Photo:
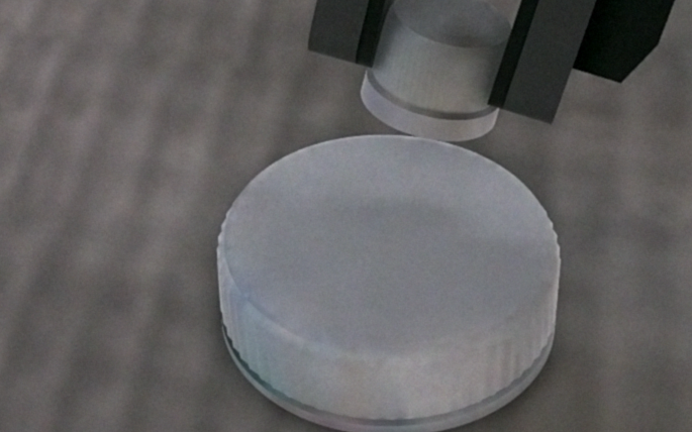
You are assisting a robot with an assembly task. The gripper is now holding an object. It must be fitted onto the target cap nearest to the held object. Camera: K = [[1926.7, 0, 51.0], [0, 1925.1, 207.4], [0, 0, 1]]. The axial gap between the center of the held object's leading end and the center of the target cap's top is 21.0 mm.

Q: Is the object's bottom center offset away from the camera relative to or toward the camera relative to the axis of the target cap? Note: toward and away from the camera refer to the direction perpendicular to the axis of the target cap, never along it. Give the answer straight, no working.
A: toward

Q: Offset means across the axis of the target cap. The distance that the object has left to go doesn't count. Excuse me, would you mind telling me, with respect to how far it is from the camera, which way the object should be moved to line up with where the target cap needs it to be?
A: Farther from the camera

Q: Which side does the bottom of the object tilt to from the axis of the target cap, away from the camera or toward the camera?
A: toward

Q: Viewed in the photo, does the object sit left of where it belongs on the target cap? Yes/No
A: No
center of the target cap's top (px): (386, 234)
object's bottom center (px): (428, 104)
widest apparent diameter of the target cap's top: 335 px
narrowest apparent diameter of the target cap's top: 221 px
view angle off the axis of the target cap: 48 degrees
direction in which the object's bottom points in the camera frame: [-0.12, 0.81, 0.57]
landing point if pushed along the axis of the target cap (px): (421, 252)
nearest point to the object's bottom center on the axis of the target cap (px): (390, 87)
